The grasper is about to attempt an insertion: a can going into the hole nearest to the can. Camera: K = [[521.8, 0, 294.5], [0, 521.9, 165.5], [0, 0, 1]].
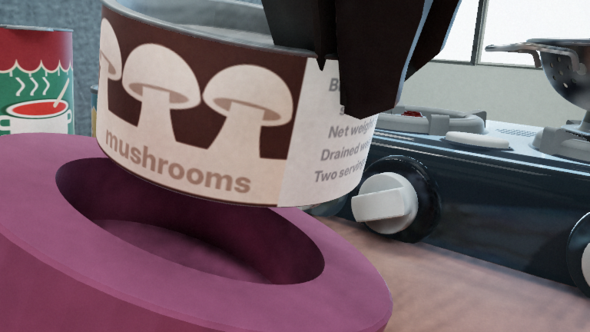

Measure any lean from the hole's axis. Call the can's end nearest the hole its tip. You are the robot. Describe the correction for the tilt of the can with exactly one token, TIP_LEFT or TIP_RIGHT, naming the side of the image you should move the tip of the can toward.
TIP_LEFT

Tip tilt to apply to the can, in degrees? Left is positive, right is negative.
+11.8°

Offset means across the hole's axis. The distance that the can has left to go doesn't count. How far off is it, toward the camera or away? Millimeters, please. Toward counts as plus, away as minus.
-5 mm

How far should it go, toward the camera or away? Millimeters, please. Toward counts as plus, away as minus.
+5 mm

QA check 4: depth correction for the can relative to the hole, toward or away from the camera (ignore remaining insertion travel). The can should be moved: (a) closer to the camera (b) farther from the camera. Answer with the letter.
a

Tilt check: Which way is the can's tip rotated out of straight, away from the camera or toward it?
The tip is rotated 11.7° away from the camera.

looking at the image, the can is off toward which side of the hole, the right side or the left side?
the right side
